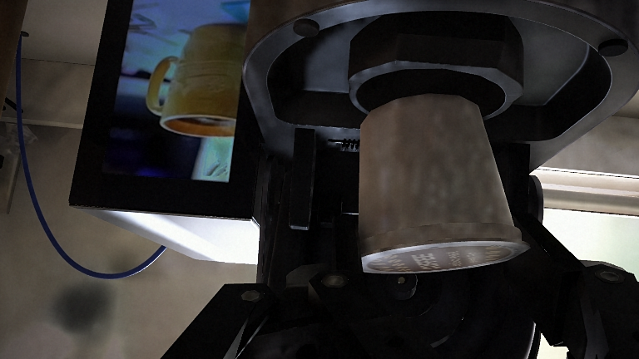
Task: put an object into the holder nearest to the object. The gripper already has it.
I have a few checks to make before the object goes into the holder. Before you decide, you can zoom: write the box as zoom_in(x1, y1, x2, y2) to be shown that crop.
zoom_in(260, 0, 580, 320)
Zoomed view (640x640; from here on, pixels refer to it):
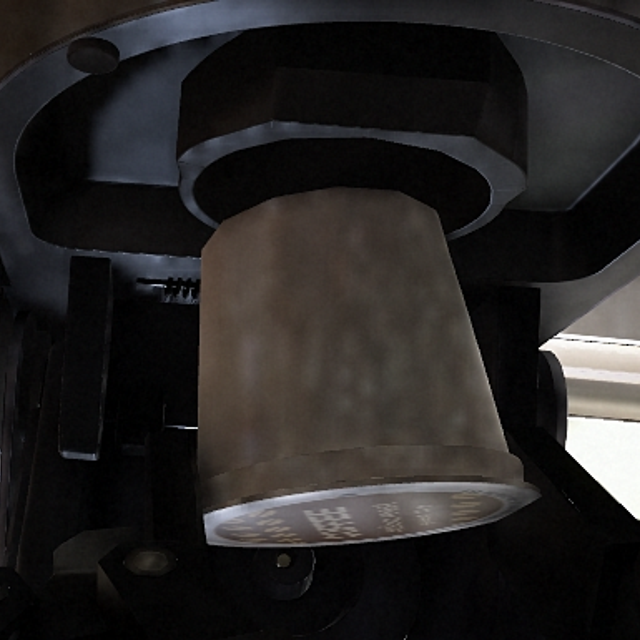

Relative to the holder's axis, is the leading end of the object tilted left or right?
Left
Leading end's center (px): [319, 238]

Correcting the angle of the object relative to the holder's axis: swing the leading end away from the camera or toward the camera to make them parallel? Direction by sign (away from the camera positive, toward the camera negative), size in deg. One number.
-2

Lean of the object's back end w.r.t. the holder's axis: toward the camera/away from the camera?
Toward
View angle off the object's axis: 67 degrees
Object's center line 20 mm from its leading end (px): [335, 359]
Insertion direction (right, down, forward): [0.08, -0.97, 0.24]
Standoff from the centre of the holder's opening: 8 mm
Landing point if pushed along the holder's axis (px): [320, 193]
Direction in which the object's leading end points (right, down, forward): [-0.06, -0.95, 0.31]

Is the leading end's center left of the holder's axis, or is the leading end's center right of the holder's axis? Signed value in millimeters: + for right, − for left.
-3

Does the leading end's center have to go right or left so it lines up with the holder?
Right
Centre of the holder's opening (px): [338, 197]
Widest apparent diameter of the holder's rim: 296 px
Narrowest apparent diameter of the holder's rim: 114 px

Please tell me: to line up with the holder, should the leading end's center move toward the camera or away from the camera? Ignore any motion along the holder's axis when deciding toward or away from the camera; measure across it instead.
Away

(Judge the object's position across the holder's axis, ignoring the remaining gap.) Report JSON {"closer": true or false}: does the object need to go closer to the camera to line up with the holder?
{"closer": false}
